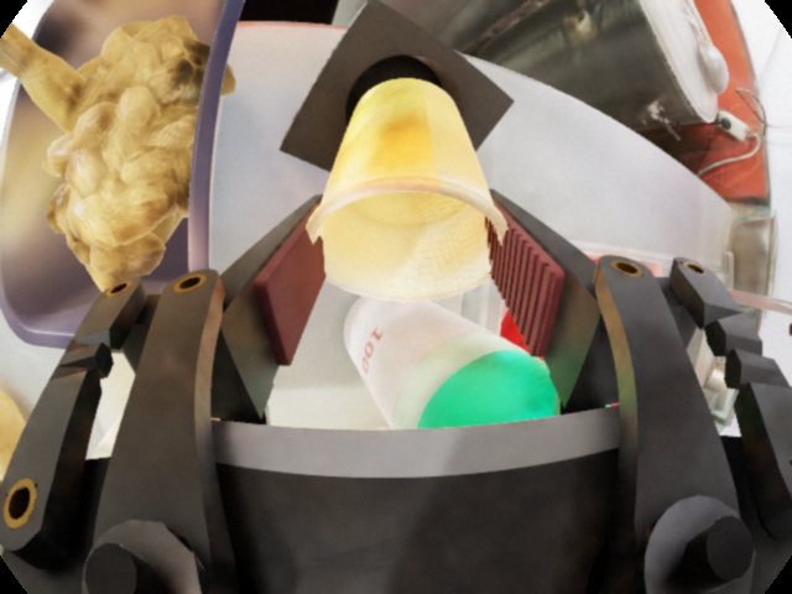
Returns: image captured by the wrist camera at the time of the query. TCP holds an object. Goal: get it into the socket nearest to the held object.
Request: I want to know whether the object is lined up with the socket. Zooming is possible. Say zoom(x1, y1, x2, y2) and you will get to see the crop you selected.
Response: zoom(260, 0, 560, 300)
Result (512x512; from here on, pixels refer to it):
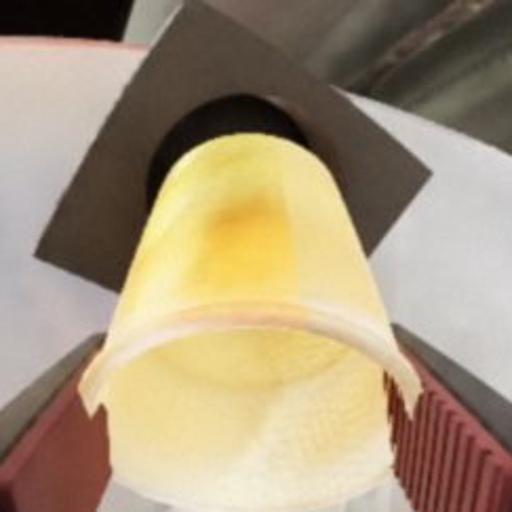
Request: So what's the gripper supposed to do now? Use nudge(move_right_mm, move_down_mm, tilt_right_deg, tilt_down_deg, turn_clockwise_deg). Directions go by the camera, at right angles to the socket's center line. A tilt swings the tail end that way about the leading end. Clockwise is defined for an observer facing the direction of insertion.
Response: nudge(2.5, -2.5, 12, -21, 0)
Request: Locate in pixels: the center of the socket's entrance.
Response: (248, 191)
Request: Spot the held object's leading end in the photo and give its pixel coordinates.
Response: (249, 208)
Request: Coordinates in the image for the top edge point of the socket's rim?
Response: (249, 93)
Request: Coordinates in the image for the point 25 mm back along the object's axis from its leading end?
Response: (250, 268)
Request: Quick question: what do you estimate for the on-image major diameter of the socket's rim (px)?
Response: 200
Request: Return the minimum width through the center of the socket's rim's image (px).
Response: 188
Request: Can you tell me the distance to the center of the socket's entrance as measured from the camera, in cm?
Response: 15.8 cm
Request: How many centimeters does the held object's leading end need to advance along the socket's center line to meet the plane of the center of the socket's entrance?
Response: 1.1 cm
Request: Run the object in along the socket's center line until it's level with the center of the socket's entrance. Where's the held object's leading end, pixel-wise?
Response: (239, 200)
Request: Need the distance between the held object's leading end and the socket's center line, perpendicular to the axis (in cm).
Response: 0.3
